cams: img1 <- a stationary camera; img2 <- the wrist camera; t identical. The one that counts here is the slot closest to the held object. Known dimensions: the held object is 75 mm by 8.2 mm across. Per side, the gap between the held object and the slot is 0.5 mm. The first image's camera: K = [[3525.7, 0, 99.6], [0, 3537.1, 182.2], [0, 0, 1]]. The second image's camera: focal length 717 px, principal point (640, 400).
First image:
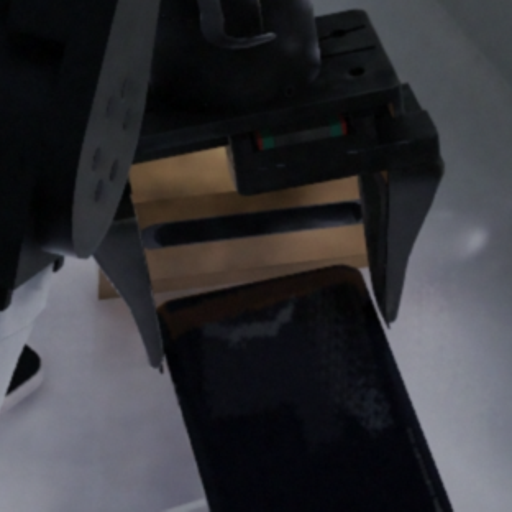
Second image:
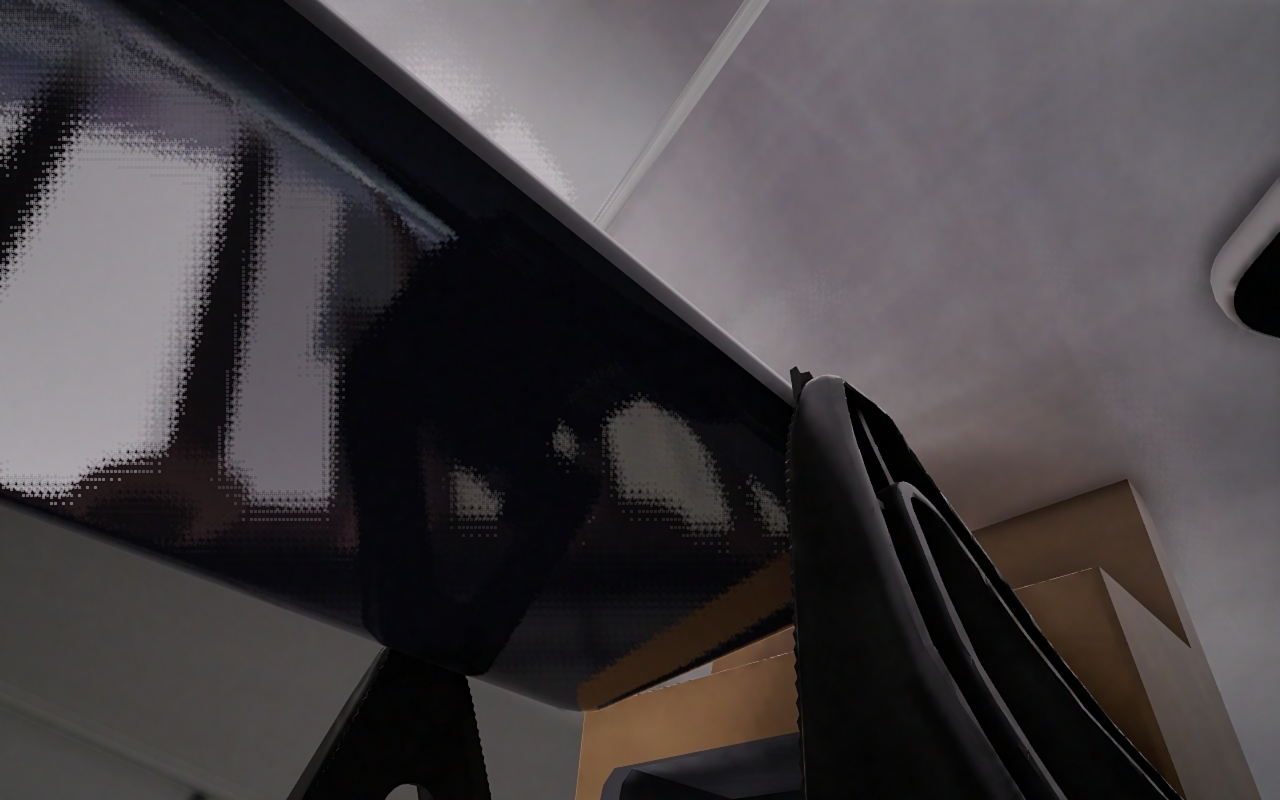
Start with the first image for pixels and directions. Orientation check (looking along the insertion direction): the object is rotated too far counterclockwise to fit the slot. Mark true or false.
True
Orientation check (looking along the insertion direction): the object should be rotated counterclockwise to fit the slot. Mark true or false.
False
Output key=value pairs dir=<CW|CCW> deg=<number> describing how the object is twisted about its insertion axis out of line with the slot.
dir=CCW deg=6
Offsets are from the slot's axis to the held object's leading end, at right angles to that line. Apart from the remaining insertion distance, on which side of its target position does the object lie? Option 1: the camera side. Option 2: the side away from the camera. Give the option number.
2
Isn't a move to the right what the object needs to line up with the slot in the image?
Yes
